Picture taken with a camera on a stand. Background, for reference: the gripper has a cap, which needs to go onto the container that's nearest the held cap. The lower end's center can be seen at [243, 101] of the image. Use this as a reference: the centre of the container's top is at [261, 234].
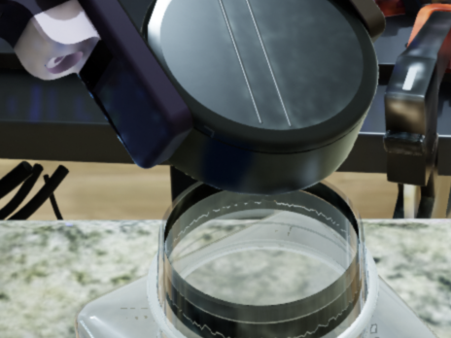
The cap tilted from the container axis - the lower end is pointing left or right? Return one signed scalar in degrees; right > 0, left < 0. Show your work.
Lower end at [243, 101]
10 mm back along its center line: [252, 74]
If it were straight, that would be at [242, 67]
The difference has a component of 10.6 px right
At about 4.38 px/mm, that's 10.6 / 4.38 = 2.4 mm
Its tail end leans asin(2.4 / 10) = 14° that way, so its lower end points left
Final answer: -14
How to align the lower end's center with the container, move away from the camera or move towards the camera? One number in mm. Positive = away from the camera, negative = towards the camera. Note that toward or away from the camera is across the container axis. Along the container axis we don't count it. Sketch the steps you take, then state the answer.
Lower end at [243, 101], container at [261, 234]
Gap along the axis ≈ 28.0 mm
Pushed straight on, it lands at [246, 189]
Its miss has a component of 44.9 px away from the camera
Scale that way ≈ 2.9 px/mm
Offset = 44.9 / 2.9 = 15.5 mm
Final answer: -15.5
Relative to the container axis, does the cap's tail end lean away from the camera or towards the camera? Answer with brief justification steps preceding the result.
Lower end at [243, 101]
10 mm back along its center line: [252, 74]
If it were straight, that would be at [242, 67]
The difference has a component of 4.9 px towards the camera
At about 2.77 px/mm, that's 4.9 / 2.77 = 1.8 mm
Its tail end leans asin(1.8 / 10) = 10° that way, so its lower end points away from the camera
Final answer: Towards
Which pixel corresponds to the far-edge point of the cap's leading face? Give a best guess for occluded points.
[245, 14]
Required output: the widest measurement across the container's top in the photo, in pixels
209
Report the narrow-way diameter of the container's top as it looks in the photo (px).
145
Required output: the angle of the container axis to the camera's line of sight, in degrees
46
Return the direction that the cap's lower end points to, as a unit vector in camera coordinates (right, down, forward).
[-0.20, 0.63, 0.75]
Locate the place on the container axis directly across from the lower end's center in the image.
[258, 145]
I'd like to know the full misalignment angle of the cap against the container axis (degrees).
17
